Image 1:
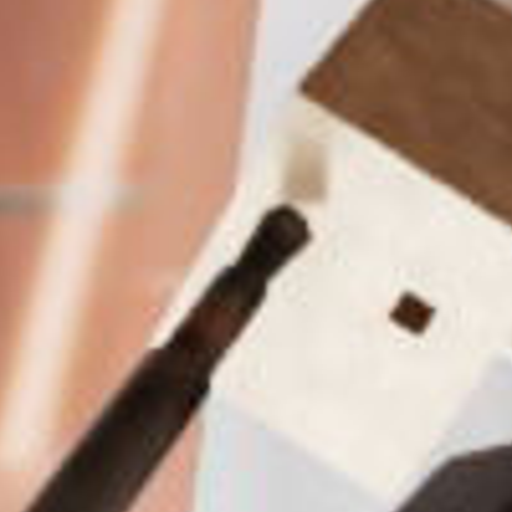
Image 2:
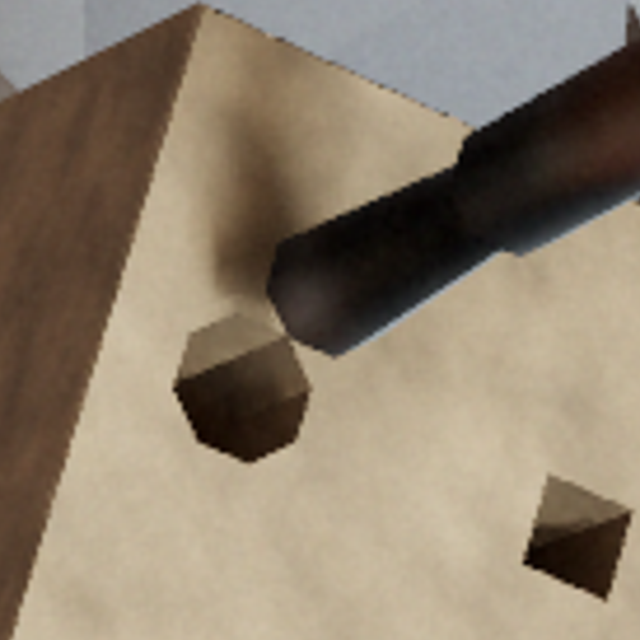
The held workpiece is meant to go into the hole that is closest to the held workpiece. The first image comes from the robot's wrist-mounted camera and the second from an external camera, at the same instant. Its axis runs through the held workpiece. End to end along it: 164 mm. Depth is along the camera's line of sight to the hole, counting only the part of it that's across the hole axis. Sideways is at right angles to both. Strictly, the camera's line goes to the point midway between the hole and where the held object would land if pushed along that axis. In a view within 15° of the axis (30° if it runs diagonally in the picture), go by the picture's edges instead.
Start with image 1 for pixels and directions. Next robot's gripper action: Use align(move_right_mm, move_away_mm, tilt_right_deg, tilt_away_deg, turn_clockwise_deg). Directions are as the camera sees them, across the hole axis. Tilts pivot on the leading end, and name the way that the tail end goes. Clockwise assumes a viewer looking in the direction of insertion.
align(0.3, 3.9, -1, 5, 0)
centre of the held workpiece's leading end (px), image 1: (284, 228)
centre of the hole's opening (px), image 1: (284, 231)
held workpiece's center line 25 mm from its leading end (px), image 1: (229, 303)
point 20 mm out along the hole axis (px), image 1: (233, 298)
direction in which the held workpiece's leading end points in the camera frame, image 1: [0.32, -0.49, 0.81]
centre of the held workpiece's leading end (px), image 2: (316, 297)
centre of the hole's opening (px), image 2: (242, 388)
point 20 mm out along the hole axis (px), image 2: (421, 312)
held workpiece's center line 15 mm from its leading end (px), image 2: (463, 215)
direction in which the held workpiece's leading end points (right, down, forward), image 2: [-0.45, 0.24, 0.86]
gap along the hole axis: 6 mm
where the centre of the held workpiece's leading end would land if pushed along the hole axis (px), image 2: (265, 319)
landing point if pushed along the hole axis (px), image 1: (298, 209)

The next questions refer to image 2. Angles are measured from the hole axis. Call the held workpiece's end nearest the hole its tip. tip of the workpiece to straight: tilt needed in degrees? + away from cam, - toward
+4.3°

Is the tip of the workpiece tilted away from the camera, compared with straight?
No
